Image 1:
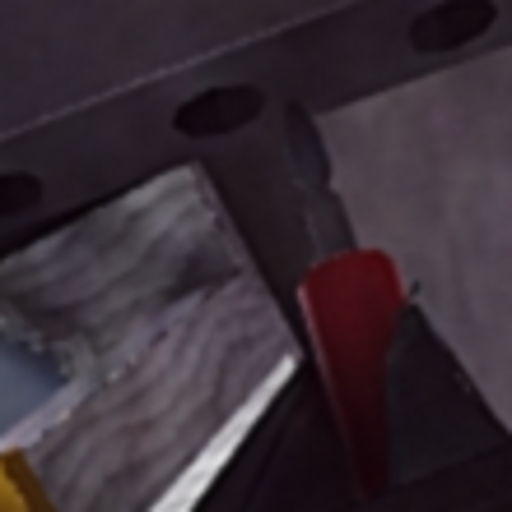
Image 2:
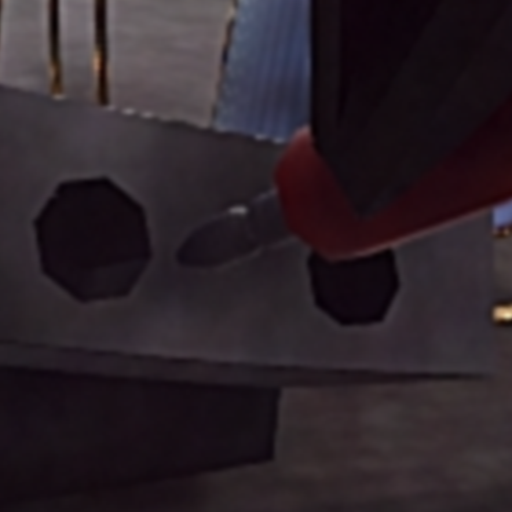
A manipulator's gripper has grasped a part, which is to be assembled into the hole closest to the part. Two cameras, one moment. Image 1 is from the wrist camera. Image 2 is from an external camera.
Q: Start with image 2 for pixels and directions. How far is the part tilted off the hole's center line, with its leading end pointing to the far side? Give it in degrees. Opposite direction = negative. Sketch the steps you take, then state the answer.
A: Leading end at [184, 256]
50 mm back along its center line: [442, 145]
If it were straight, that would be at [444, 199]
The difference has a component of 14.3 px to the far side
At about 8.02 px/mm, that's 14.3 / 8.02 = 1.8 mm
Its rear end leans asin(1.8 / 50) = 2° that way, so its leading end points to the near side
Answer: -2
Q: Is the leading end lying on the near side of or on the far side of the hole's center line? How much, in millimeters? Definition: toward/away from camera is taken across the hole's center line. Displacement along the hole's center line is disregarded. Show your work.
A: Image 2: leading end at [184, 256], hole at [94, 239]
Image 1: leading end at [291, 102], hole at [219, 111]
Let g be the gap along the axis, d the offset away from image 2's camera, and s the offset downward in image 2
s ≈ 4.6 mm
In image 2 it looks 10.4 mm out along the axis: 0.42 g + 0.91 d - 0.03 s = 10.4
In image 1 it looks 1.9 mm out along the axis: 0.88 g - 0.22 d + 0.42 s = 1.9
Solving: g = 2.6 mm, d = 10.4 mm
Answer: Far side, 10.4 mm
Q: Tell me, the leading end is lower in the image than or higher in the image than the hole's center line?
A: Lower
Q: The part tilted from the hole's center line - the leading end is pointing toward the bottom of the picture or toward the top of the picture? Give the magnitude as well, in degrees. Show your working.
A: Leading end at [184, 256]
50 mm back along its center line: [442, 145]
If it were straight, that would be at [444, 199]
The difference has a component of 52.5 px toward the top of the picture
At about 10.73 px/mm, that's 52.5 / 10.73 = 4.9 mm
Its rear end leans asin(4.9 / 50) = 6° that way, so its leading end points toward the bottom of the picture
Answer: Down, 6°
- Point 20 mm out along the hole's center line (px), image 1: [252, 219]
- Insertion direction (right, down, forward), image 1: [-0.28, -0.89, 0.37]
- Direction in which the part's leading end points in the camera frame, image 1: [-0.26, -0.85, 0.47]
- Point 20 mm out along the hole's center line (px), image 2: [169, 220]
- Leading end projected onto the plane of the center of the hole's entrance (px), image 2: [174, 258]
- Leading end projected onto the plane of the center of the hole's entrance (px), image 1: [286, 89]
